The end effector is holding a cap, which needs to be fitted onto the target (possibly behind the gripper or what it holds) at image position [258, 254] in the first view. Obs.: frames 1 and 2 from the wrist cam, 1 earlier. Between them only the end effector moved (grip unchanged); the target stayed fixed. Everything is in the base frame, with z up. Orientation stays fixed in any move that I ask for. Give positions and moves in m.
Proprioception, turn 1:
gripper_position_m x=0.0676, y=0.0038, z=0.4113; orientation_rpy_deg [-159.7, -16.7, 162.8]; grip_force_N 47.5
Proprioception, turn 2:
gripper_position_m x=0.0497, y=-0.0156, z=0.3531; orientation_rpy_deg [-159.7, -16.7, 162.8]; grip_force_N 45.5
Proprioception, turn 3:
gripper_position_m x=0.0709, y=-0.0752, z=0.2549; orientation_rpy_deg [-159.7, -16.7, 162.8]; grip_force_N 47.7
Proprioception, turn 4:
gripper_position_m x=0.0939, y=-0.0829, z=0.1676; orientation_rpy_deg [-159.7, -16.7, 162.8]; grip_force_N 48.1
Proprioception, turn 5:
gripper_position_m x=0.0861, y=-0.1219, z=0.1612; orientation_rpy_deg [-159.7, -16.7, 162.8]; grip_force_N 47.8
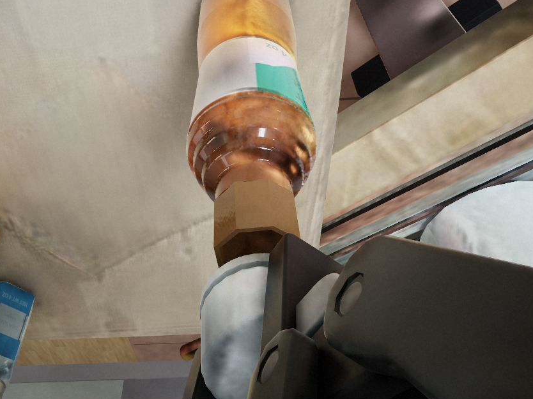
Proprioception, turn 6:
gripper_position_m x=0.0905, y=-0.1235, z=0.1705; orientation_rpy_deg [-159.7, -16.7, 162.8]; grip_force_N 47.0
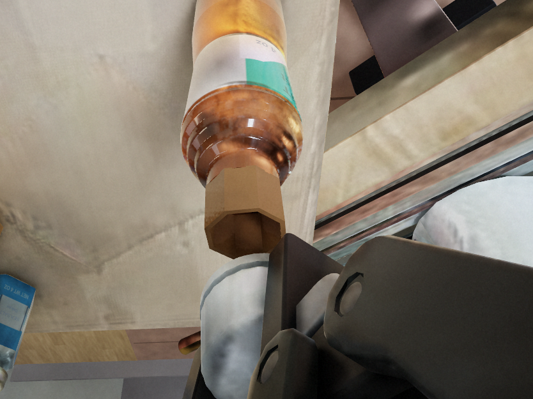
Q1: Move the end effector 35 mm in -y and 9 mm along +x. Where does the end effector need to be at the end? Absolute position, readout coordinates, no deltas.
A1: x=0.0995, y=-0.1585, z=0.1705
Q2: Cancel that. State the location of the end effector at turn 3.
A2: x=0.0709, y=-0.0752, z=0.2549
